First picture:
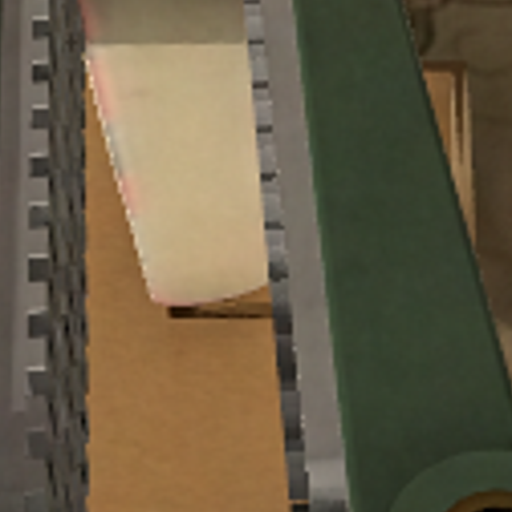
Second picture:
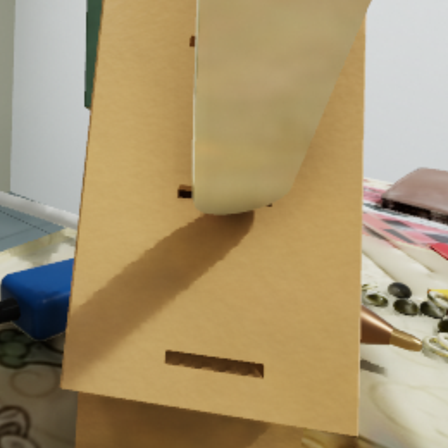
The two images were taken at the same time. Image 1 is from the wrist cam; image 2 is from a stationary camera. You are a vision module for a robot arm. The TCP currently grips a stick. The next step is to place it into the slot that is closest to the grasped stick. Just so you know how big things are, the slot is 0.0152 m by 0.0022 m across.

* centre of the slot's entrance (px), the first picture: (234, 310)
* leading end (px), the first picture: (217, 294)
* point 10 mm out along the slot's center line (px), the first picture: (225, 262)
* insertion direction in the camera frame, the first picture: [0.10, 0.68, 0.72]
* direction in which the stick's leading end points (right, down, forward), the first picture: [0.03, 0.42, 0.91]
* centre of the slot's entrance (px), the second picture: (224, 195)
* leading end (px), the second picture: (236, 208)
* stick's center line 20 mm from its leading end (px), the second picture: (249, 152)
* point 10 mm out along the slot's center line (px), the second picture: (233, 190)
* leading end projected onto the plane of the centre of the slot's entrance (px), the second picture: (236, 208)
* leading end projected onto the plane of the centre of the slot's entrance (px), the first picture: (217, 295)
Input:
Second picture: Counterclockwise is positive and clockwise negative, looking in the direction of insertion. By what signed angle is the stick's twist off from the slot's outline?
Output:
+14.9°
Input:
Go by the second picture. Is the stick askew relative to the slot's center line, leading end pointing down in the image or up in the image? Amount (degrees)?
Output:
18.9 degrees down
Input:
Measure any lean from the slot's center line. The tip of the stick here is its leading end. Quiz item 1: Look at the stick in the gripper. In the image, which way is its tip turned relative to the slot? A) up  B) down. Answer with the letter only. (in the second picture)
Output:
B
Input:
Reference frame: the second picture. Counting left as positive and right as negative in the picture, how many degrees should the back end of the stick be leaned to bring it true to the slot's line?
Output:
-2.9°
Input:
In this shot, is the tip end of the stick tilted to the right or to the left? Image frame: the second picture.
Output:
It's tilted to the right.
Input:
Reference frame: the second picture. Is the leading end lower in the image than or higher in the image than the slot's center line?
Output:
lower
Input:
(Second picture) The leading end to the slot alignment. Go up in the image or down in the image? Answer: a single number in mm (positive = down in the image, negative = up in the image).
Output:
-2.2
